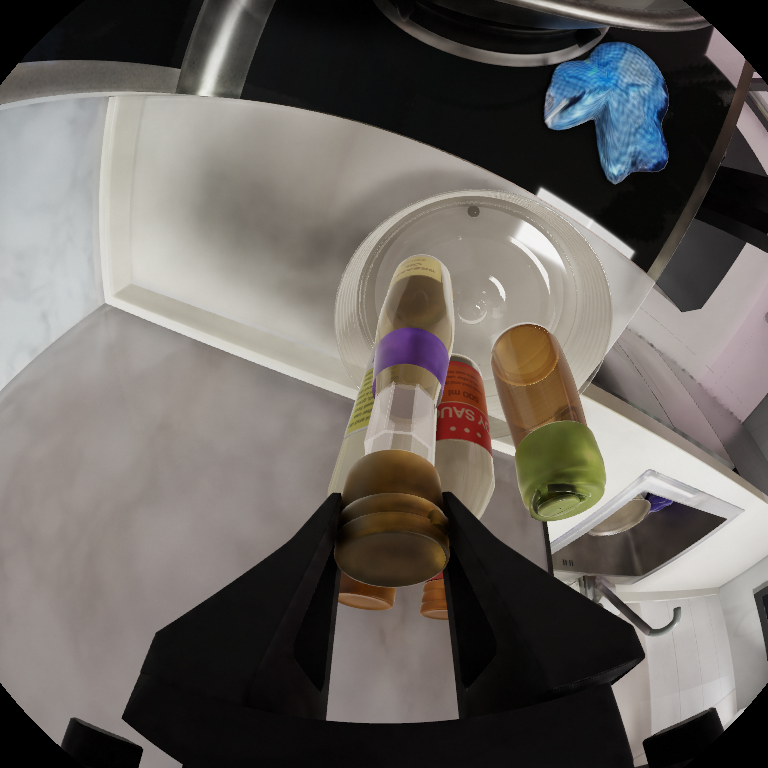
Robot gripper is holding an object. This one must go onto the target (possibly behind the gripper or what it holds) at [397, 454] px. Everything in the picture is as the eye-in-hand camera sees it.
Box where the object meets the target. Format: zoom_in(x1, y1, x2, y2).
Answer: zoom_in(280, 400, 500, 620)
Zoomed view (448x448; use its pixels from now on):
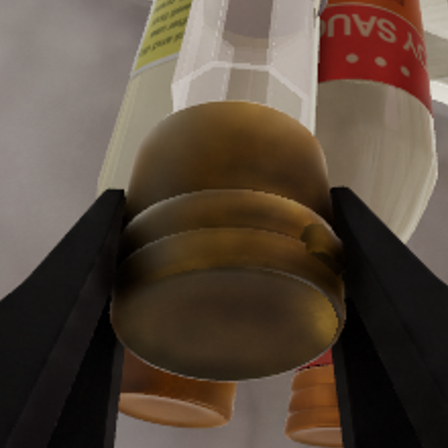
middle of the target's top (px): (239, 110)
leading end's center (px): (229, 172)
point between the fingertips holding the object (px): (227, 216)
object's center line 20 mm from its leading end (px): (228, 261)
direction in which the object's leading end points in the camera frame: [0.02, -0.46, 0.89]
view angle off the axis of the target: 50°
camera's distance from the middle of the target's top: 13.4 cm
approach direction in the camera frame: [0.14, -0.61, 0.78]
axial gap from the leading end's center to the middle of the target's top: 17 mm
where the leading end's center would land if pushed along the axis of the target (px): (240, 99)
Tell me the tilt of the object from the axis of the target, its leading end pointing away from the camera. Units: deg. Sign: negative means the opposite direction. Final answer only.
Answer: +11
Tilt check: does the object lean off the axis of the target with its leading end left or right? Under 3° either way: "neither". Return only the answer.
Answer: left
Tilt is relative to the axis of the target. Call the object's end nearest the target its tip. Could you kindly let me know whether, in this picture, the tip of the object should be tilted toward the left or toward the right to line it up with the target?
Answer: The tip should be tilted toward the right.
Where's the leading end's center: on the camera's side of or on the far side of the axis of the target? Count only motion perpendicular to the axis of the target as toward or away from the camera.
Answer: camera's side
